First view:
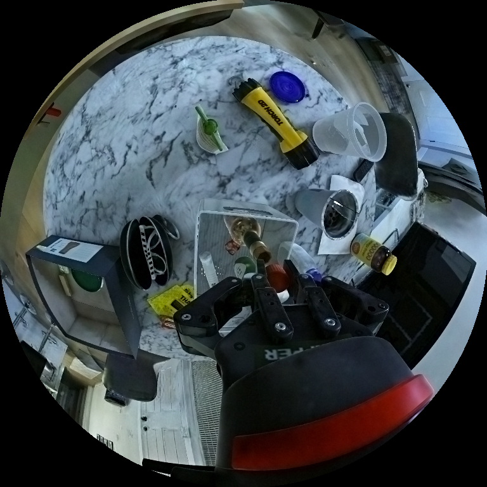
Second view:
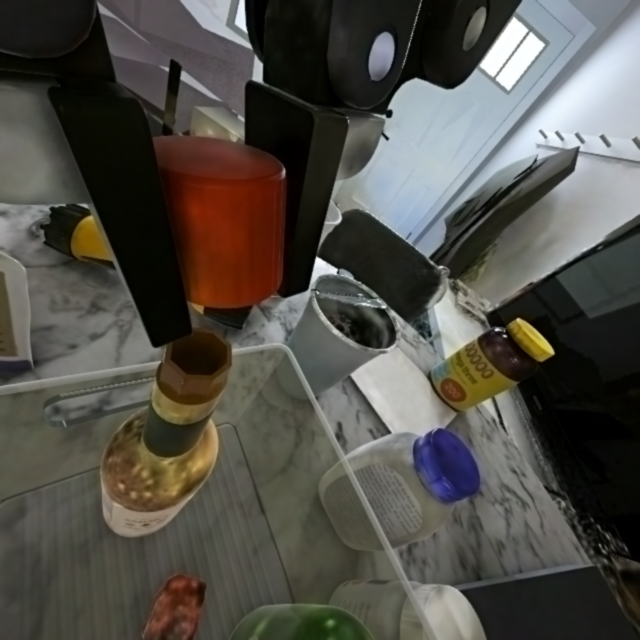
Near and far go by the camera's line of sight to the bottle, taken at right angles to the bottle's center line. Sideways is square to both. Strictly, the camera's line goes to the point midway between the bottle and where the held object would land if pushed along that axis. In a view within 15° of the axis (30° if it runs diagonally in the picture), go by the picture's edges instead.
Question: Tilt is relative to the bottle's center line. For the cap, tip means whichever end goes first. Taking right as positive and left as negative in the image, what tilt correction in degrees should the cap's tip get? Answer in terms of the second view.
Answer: -17°
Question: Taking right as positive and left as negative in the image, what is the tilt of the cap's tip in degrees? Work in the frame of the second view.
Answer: 17°
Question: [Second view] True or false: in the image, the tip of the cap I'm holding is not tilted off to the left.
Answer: True
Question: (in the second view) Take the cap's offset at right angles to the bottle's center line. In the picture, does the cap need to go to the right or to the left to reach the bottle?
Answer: It needs to go to the right.
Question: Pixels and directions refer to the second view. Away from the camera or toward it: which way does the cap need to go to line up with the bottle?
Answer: away
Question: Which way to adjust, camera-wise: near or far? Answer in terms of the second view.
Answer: Far.
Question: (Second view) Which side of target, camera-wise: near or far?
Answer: Near.
